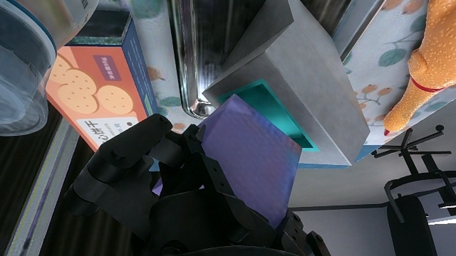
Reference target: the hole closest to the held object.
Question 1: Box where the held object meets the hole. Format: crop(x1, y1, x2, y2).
crop(150, 20, 350, 220)
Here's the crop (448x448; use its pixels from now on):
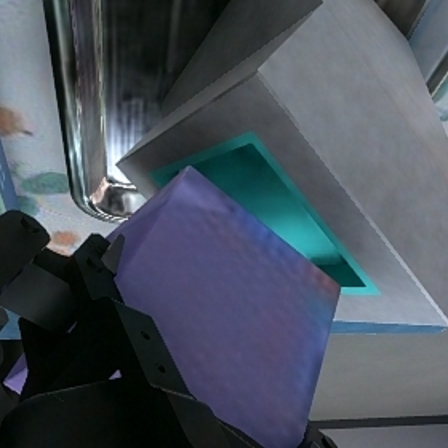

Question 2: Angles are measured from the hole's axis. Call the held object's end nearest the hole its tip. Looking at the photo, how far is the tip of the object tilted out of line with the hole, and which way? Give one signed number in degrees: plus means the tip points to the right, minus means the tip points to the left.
-11°

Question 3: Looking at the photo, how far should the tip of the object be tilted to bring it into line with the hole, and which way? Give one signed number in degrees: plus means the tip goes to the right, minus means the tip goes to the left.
11°

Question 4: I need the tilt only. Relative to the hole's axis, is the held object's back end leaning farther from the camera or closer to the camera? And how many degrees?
14 degrees closer

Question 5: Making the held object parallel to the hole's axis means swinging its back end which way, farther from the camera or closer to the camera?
farther

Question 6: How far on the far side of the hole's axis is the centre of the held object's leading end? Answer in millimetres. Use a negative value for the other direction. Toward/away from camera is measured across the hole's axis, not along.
-4

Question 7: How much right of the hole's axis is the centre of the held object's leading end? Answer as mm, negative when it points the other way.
-4

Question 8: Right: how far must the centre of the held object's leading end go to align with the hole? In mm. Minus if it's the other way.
+4

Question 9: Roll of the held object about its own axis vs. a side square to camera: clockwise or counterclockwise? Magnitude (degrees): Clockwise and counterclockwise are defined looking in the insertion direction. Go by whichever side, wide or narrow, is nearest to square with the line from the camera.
19 degrees clockwise

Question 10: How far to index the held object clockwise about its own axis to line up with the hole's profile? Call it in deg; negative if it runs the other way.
+9

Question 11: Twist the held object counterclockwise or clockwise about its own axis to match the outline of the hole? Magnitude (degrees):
9 degrees clockwise
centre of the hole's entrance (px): [251, 227]
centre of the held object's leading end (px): [209, 262]
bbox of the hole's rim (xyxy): [157, 135, 367, 290]
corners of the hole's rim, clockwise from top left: [157, 178], [245, 135], [367, 287], [254, 290]
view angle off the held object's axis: 53 degrees
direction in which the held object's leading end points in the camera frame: [0.38, -0.69, 0.61]
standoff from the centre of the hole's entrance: 26 mm
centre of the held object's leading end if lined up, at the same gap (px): [214, 271]
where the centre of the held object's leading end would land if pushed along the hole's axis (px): [246, 217]
